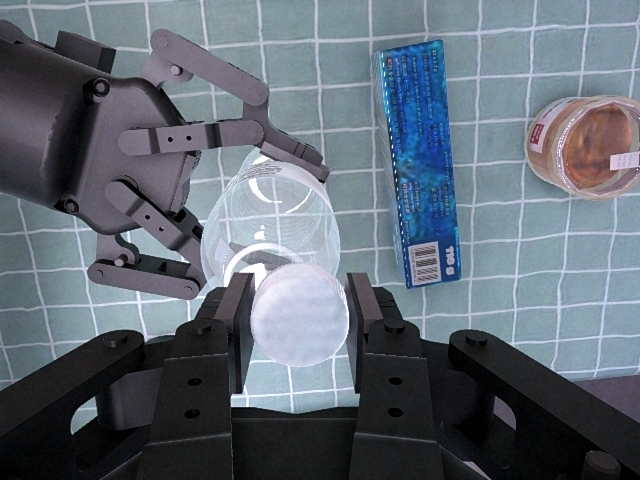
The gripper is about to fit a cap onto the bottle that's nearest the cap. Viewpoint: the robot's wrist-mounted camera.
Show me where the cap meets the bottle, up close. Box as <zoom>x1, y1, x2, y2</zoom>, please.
<zoom>120, 160, 410, 450</zoom>
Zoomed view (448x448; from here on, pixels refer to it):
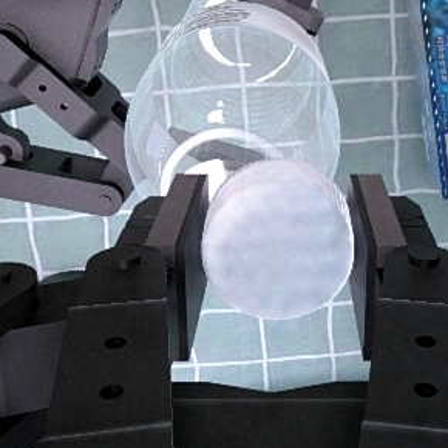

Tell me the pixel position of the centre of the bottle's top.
x=224, y=216

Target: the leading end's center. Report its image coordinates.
x=278, y=225

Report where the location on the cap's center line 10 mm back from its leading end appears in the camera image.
x=278, y=246

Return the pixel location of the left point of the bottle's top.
x=161, y=213

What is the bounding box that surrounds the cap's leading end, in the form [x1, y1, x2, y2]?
[206, 157, 350, 289]

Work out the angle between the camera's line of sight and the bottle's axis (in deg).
25

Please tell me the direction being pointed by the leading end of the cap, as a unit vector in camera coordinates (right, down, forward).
[-0.04, -0.29, 0.96]

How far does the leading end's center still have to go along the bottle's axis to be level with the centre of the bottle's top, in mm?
3 mm

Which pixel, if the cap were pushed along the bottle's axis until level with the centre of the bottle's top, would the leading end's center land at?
x=278, y=220

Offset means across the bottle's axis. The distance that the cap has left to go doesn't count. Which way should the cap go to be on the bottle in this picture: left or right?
left

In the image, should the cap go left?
Yes

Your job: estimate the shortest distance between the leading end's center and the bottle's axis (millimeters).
12
